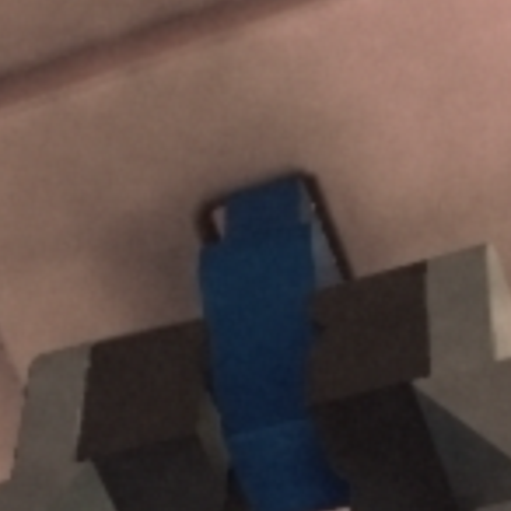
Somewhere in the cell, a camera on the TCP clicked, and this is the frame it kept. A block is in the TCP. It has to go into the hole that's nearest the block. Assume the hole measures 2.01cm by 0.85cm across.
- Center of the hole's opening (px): (297, 300)
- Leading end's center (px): (298, 268)
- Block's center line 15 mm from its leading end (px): (297, 380)
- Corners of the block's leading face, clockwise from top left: (226, 195), (299, 175), (367, 337), (297, 356)
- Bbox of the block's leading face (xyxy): [226, 175, 367, 356]
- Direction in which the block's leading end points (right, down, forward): [-0.04, -0.61, 0.79]
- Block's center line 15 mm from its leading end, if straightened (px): (296, 342)
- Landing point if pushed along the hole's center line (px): (298, 256)

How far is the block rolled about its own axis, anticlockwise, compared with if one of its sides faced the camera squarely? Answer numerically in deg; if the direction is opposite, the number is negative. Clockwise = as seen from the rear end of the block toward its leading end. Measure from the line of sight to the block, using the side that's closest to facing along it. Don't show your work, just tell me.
20

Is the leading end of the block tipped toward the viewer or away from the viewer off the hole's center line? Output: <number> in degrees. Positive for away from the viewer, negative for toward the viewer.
-13

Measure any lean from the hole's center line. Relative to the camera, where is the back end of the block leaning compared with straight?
Away from the camera

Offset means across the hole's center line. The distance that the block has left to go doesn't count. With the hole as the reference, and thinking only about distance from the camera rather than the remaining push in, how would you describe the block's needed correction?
Further from the camera

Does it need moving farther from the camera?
Yes.

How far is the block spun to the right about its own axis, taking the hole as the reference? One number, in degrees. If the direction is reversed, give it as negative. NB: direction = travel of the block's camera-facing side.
1

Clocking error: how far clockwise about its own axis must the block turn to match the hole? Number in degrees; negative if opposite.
-1
